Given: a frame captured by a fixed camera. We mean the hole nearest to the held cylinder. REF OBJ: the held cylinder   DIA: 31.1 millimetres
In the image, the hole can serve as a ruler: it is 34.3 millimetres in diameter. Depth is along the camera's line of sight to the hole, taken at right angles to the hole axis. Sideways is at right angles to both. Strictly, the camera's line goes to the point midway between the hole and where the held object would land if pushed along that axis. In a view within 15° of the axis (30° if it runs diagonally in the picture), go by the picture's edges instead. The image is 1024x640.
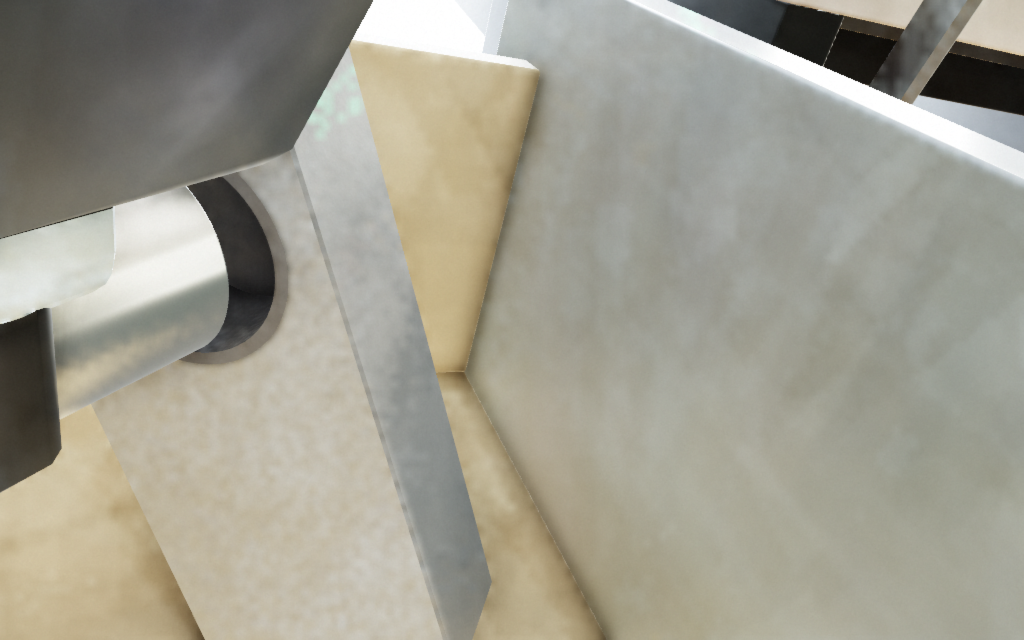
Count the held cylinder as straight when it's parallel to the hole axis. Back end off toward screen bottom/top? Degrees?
Toward screen top, 8.7°

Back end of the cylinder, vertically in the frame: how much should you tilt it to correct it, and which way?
8.7°, down

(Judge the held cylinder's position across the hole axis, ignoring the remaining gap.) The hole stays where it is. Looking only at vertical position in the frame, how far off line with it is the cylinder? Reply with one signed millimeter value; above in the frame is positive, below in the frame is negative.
+2 mm

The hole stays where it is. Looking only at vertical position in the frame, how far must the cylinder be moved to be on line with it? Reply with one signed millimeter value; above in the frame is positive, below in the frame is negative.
-2 mm

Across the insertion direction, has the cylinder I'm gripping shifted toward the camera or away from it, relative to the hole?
It has shifted toward the camera.

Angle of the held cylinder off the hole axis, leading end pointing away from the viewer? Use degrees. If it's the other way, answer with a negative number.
-11.0
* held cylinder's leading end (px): (150, 254)
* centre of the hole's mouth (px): (173, 255)
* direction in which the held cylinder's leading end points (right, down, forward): [0.45, -0.37, 0.81]
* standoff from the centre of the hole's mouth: 5 mm
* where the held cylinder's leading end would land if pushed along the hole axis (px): (171, 242)
